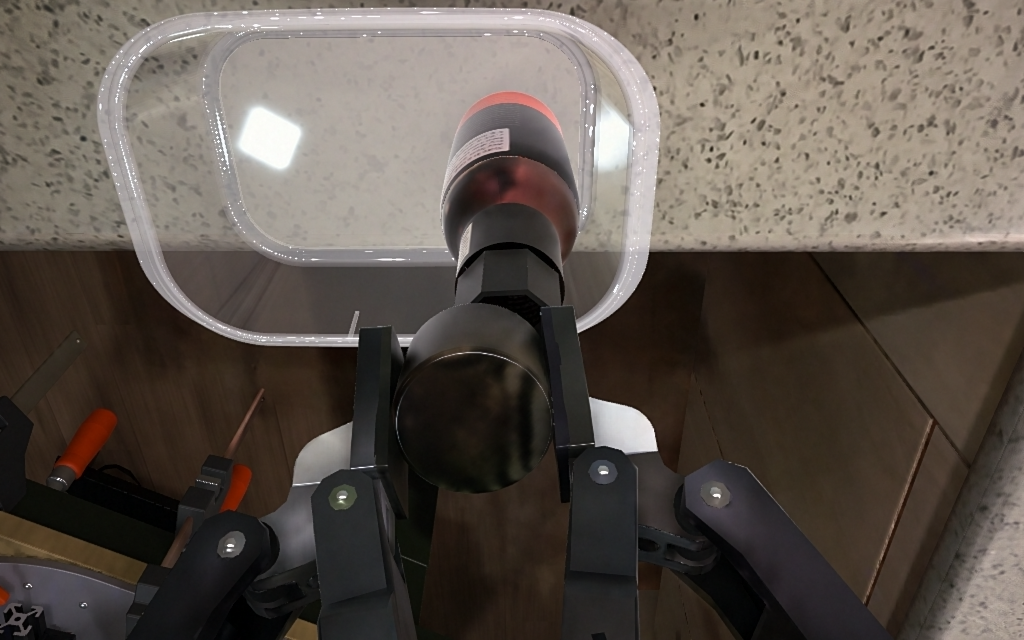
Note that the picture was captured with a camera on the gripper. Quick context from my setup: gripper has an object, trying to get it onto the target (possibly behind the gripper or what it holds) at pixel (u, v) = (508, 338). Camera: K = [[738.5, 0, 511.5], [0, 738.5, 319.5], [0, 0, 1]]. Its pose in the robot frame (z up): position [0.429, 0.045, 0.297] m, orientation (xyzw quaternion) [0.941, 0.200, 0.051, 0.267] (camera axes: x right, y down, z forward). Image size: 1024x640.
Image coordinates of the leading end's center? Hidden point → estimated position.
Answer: (477, 371)
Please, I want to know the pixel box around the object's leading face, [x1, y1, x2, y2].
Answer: [404, 302, 549, 435]
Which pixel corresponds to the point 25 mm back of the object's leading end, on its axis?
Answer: (474, 425)
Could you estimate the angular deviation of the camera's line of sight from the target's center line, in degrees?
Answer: 33 degrees
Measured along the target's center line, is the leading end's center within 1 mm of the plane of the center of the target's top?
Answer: No
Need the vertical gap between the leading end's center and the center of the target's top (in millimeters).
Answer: 12.5 mm
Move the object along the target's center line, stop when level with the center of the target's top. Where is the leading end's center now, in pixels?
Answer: (479, 341)
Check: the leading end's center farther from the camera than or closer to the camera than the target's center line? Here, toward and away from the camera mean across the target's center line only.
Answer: Farther
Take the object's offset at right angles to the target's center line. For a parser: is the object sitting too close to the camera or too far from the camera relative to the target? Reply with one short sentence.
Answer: It is too far from the camera.
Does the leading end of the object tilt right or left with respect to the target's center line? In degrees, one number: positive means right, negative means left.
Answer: -1
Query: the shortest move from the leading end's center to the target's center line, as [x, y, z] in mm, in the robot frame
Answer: [6.0, 4.0, 0.0]
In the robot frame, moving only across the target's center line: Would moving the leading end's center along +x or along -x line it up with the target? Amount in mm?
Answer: +x, 6.0 mm
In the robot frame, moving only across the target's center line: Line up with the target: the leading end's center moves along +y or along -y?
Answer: +y
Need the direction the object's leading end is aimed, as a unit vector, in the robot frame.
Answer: [0.04, -0.17, -0.98]
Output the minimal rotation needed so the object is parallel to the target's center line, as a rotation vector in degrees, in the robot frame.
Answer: [10, 2, 0]
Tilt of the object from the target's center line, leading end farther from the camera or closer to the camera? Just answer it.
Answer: Farther
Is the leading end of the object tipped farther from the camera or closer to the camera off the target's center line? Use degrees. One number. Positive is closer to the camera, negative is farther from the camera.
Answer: -10
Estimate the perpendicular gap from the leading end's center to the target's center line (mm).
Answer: 7.2 mm
